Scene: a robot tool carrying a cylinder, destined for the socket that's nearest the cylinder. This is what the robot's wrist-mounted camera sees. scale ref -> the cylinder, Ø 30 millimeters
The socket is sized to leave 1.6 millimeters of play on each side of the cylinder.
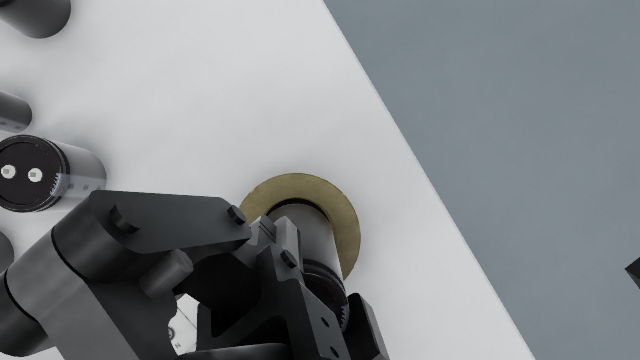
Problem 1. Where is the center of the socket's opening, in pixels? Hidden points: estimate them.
(296, 237)
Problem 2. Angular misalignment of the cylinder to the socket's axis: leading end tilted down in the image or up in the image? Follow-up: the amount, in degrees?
Can't tell exactly from this view: somewhere between 63.0° up and 8.0° up. I'd look again from closer, or from another side.
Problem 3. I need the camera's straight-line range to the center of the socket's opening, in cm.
23.6 cm
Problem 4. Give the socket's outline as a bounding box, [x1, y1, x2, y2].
[255, 197, 336, 278]
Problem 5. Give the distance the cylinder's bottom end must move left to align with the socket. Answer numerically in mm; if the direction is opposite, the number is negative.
-0.2
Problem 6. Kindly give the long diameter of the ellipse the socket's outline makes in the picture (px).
81 px
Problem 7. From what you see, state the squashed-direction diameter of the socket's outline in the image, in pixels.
80 px
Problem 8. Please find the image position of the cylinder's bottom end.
(295, 238)
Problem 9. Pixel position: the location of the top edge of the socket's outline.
(296, 197)
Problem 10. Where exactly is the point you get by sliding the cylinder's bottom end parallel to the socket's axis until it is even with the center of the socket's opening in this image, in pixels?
(295, 237)
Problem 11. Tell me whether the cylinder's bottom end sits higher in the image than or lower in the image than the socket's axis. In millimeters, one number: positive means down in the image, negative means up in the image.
-0.1
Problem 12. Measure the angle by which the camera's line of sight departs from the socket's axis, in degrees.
3.3°
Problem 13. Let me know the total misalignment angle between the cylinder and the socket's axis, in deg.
17.7°
